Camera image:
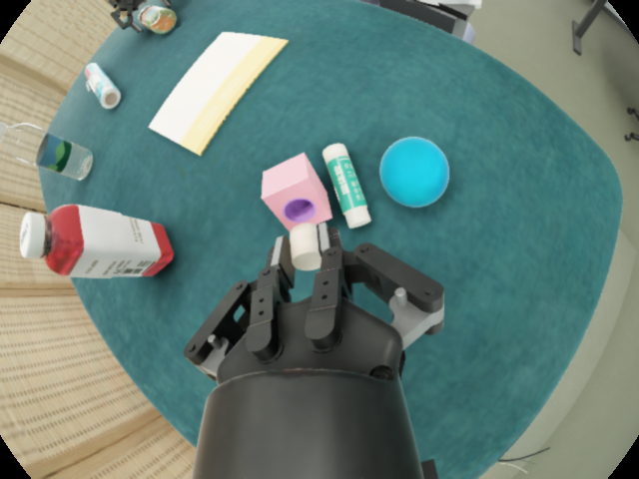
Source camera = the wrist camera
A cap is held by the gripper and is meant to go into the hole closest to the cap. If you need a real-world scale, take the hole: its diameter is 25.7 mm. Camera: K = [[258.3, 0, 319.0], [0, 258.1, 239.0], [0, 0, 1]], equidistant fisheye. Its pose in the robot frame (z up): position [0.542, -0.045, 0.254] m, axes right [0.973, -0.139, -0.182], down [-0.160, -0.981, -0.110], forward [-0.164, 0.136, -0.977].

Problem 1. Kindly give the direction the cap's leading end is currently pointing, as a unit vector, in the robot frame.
[-0.10, 0.87, -0.48]

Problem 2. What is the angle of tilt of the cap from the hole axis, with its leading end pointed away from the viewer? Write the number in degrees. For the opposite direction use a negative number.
-2

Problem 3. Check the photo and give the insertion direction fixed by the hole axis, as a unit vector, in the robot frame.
[-0.11, 0.85, -0.52]

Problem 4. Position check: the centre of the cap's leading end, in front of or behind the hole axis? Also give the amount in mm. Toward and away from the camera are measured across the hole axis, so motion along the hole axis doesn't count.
3.7 mm in front

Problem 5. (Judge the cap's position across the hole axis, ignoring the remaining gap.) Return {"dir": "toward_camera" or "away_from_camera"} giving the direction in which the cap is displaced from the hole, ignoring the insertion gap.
{"dir": "toward_camera"}

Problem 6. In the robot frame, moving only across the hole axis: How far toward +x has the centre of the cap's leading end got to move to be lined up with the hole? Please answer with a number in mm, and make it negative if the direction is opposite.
-3.7

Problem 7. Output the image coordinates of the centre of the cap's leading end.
[306, 233]

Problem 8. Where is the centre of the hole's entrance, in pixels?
[299, 210]

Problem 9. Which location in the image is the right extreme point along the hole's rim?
[314, 208]

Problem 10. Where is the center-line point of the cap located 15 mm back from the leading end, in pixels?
[308, 249]

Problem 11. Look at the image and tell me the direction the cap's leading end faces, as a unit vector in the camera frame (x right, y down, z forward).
[-0.13, -0.78, 0.61]

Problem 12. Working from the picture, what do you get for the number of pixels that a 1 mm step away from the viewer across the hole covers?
0.8

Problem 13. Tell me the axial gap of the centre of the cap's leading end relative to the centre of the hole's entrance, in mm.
30.4

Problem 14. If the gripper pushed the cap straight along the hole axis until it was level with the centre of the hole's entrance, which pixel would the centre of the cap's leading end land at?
[302, 207]

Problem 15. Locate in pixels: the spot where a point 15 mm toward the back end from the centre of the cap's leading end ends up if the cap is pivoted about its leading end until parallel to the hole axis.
[307, 249]
